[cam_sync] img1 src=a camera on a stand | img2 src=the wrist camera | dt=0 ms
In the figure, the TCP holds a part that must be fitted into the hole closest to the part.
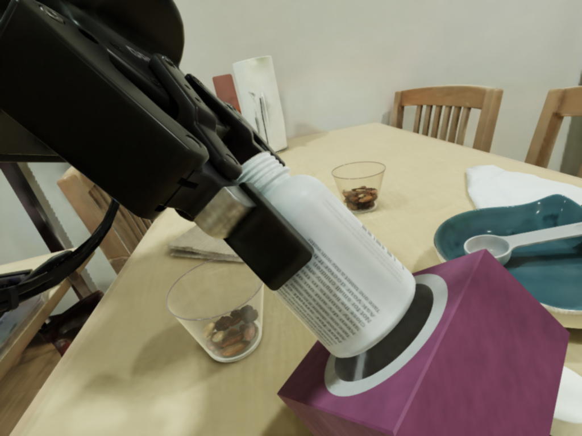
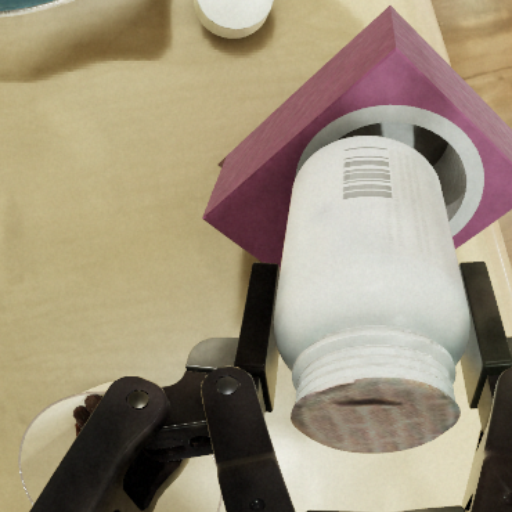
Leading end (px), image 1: [373, 315]
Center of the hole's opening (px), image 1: [380, 328]
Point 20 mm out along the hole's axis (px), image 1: [347, 293]
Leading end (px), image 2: [366, 194]
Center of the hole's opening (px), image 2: [390, 189]
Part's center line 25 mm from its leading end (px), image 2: [368, 243]
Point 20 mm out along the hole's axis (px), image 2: [392, 225]
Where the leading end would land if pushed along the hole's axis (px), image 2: [366, 190]
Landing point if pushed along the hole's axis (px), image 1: [378, 320]
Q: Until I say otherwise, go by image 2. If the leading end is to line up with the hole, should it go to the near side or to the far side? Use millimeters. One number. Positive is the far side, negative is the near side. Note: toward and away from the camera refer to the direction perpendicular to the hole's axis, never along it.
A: -0.1
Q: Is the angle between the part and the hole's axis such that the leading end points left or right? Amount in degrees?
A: 1° left
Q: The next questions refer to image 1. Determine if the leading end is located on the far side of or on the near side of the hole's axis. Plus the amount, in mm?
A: 8.0 mm to the far side
